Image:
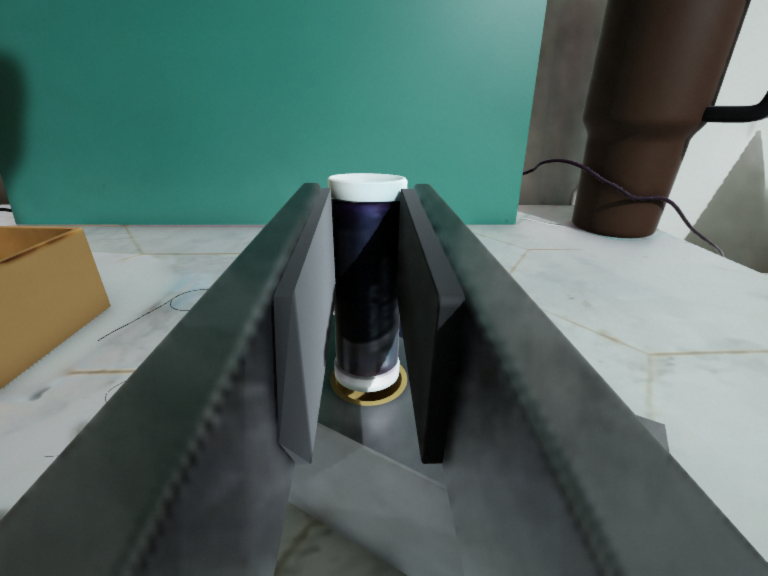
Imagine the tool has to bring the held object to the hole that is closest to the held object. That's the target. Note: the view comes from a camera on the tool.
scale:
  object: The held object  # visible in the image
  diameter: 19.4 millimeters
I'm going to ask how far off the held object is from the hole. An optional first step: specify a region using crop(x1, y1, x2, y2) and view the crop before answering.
crop(190, 90, 550, 450)
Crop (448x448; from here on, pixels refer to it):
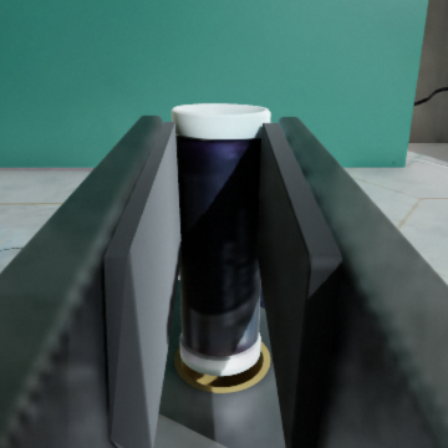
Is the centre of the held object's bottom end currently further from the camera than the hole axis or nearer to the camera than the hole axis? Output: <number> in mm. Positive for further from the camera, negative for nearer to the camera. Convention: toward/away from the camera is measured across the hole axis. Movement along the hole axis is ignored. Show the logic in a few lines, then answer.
Leading end at [220, 351], hole at [222, 357]
Gap along the axis ≈ 2.0 mm
Pushed straight in, it lands at [220, 358]
Its miss has a component of 0.4 px nearer to the camera
Scale that way ≈ 2.73 px/mm
Offset = 0.4 / 2.73 = 0.1 mm
=> -0.1
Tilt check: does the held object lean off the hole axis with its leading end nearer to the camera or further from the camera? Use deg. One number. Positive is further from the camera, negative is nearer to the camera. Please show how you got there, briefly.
If it were straight, the held object would be seen about 50° from end-on
It's seen about 54° from end-on
Its back end leans 54 - 50 = 4° further from the camera, so its leading end points nearer to the camera
=> -4
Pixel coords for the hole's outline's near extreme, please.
[222, 387]
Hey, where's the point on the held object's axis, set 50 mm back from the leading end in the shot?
[221, 145]
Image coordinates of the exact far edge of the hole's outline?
[222, 332]
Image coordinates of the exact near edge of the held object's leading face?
[220, 377]
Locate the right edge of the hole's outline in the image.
[263, 357]
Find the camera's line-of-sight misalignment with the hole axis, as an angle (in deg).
49°
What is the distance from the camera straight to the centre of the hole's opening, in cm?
11.7 cm
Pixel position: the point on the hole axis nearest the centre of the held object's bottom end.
[222, 351]
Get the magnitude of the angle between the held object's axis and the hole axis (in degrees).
4°
